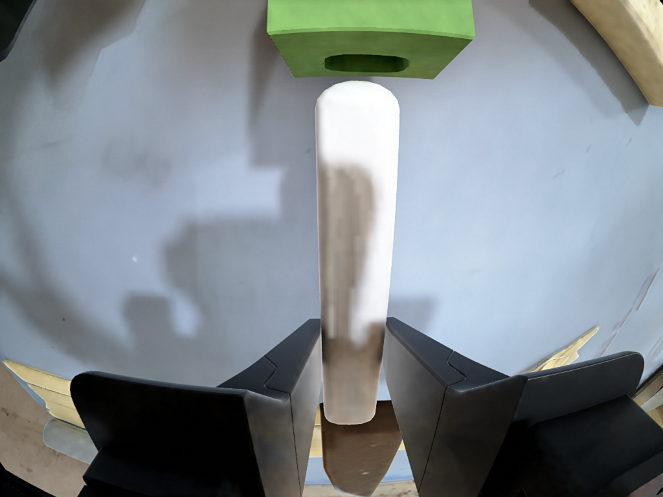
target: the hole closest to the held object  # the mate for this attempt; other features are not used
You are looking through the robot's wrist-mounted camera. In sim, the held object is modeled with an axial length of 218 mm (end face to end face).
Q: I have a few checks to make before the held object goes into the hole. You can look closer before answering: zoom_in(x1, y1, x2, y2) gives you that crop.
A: zoom_in(170, 0, 580, 410)
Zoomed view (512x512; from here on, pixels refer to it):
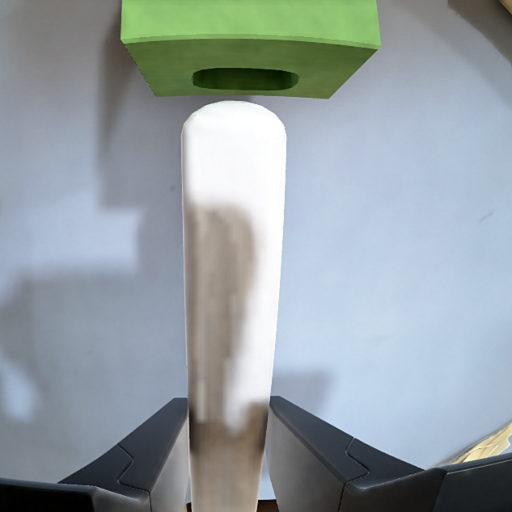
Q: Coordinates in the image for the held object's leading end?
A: x=233, y=101
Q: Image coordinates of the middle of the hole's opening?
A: x=245, y=79
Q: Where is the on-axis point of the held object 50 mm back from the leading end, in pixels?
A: x=229, y=335
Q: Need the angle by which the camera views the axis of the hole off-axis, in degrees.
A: 72°
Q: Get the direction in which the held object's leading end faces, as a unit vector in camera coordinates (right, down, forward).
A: [-0.01, -0.91, -0.42]
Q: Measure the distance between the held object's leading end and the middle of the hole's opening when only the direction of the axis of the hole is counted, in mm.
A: 4.6 mm
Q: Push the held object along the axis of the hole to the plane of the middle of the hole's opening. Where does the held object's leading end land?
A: x=233, y=79
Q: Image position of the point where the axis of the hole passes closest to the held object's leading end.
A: x=245, y=102
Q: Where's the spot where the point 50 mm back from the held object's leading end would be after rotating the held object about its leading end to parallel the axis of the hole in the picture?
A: x=233, y=355
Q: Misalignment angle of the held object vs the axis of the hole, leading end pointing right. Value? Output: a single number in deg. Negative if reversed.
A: +1
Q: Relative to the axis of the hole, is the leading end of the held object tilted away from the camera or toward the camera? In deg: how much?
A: Toward, 11°
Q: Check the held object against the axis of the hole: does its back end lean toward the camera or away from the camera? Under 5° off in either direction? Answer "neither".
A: Away
